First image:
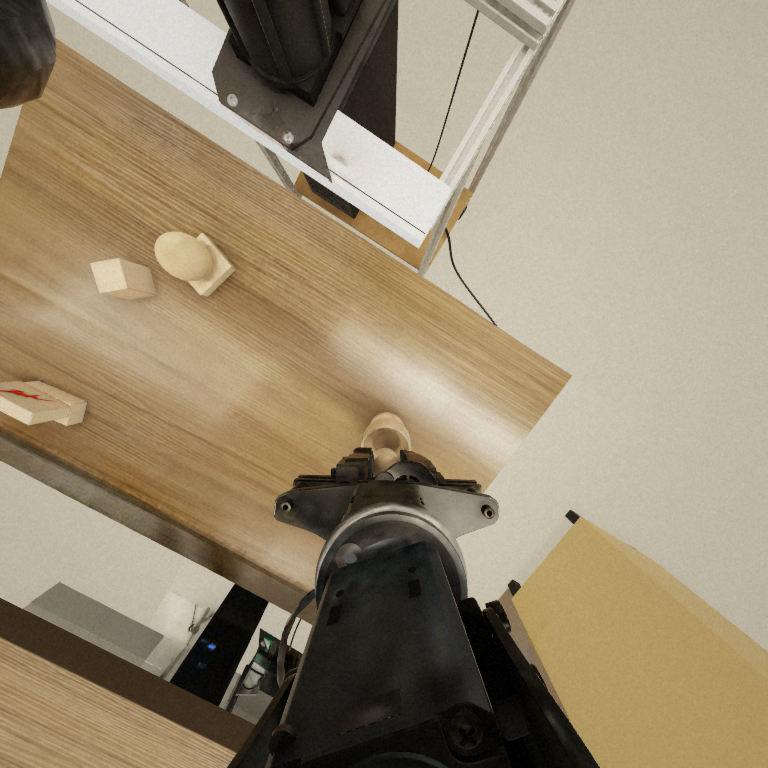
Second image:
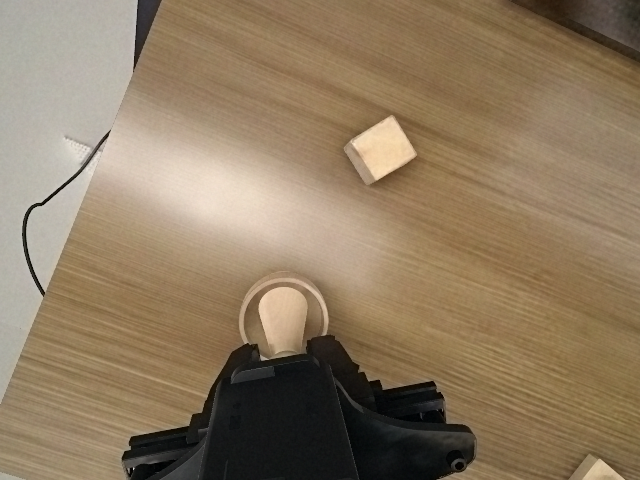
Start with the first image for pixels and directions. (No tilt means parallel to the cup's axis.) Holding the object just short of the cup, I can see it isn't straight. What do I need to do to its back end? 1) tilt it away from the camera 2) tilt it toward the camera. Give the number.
1

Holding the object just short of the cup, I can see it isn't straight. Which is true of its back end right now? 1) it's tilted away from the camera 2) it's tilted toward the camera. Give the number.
2

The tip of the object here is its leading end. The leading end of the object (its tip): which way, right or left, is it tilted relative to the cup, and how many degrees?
Left, 2°

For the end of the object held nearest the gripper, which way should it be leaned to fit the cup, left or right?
left

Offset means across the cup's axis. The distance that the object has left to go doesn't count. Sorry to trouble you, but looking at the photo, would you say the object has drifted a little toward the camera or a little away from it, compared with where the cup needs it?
away
